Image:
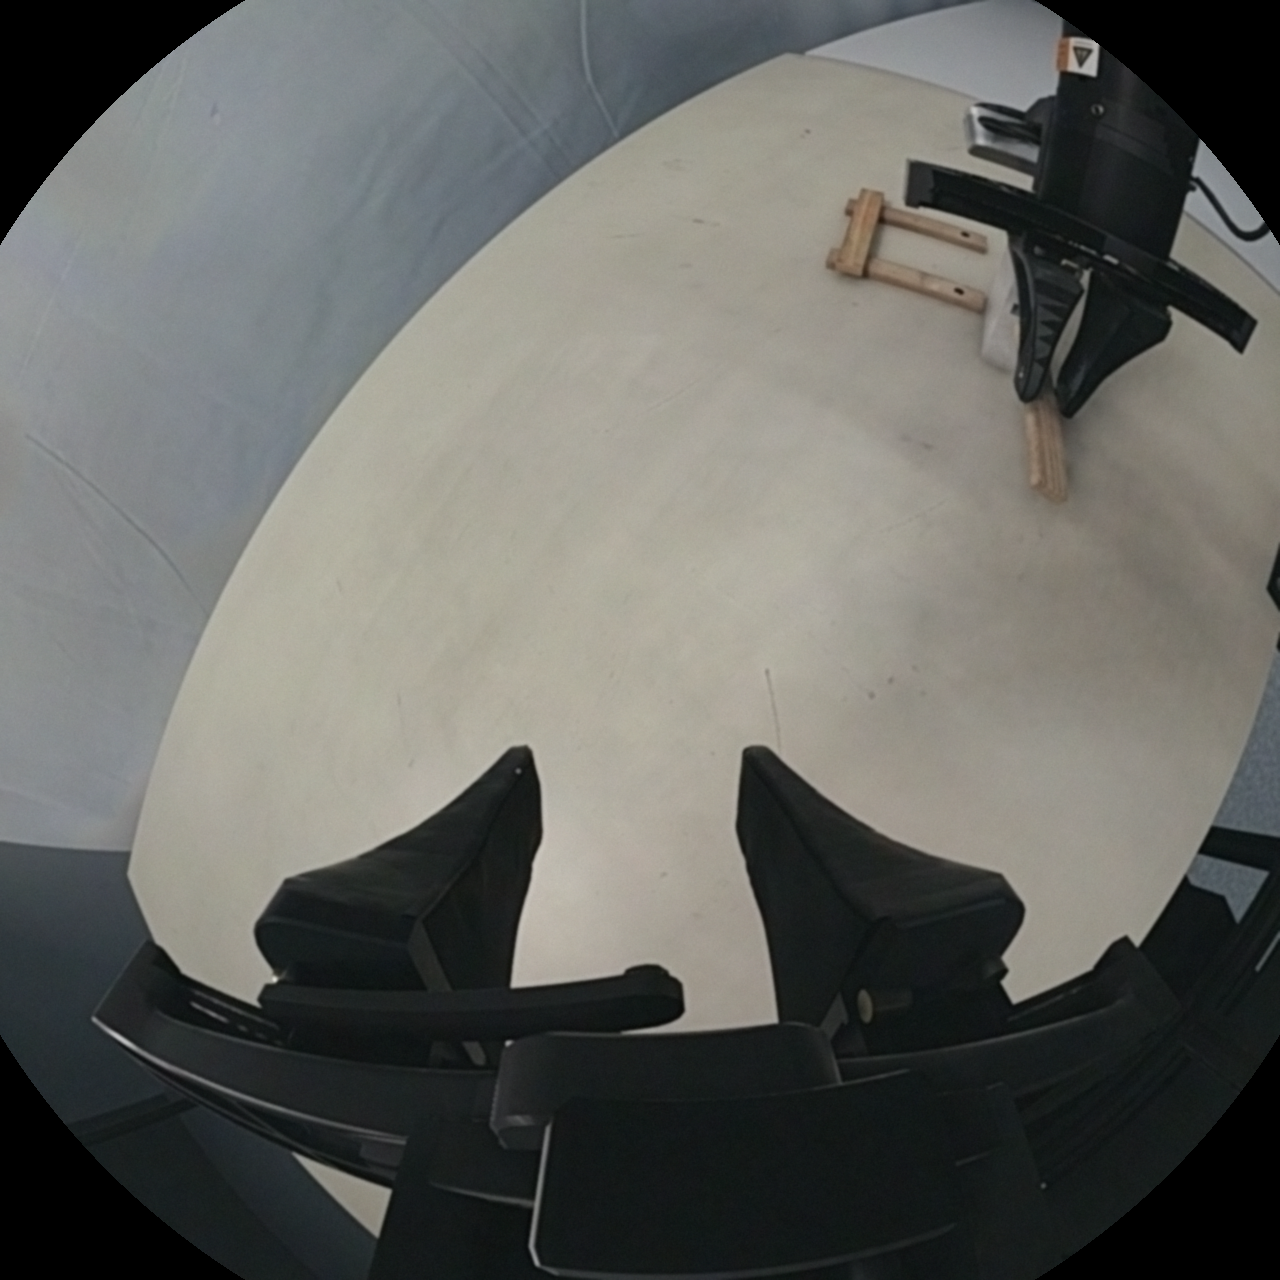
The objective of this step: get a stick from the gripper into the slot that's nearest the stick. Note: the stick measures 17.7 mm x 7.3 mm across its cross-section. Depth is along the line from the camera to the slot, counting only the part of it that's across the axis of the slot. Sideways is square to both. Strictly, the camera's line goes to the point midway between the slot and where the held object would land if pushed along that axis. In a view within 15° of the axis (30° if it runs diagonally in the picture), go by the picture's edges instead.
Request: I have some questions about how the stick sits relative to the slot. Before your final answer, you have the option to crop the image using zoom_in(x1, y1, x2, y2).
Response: zoom_in(960, 260, 1130, 430)
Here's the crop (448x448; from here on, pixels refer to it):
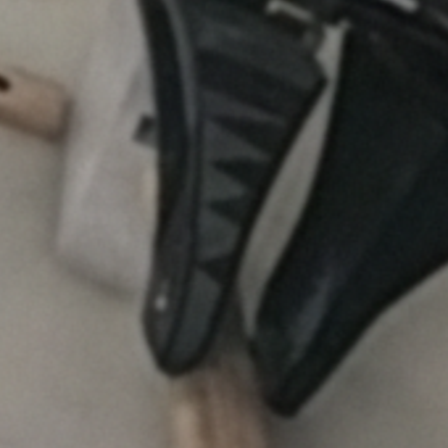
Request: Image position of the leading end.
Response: (179, 188)
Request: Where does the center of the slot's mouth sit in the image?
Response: (178, 144)
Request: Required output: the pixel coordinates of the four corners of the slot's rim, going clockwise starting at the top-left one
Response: (142, 113), (225, 148), (212, 174), (131, 140)
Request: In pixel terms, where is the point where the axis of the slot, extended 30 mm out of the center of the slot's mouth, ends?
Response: (176, 238)
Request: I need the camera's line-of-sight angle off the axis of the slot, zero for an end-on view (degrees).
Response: 39.9 degrees
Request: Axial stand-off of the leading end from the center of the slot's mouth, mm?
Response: 14 mm
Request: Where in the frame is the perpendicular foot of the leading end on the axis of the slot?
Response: (177, 187)
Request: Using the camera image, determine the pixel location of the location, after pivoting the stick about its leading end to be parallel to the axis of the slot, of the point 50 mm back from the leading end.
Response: (171, 365)
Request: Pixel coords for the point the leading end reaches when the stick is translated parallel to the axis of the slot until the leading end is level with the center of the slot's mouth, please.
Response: (179, 145)
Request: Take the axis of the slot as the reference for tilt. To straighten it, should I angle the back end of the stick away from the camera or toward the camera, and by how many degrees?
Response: Away from the camera, 5.0 degrees
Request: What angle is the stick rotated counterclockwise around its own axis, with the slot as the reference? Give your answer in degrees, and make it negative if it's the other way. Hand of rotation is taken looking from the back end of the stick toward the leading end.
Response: -17.8
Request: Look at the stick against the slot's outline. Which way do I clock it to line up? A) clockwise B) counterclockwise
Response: B
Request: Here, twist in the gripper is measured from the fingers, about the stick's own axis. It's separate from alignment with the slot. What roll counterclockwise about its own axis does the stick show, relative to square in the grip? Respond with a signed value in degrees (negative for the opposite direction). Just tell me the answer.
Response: -16.1
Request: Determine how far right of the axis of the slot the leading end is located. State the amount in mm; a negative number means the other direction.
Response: 0
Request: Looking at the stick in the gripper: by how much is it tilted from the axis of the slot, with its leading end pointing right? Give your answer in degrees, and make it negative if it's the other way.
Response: -8.2
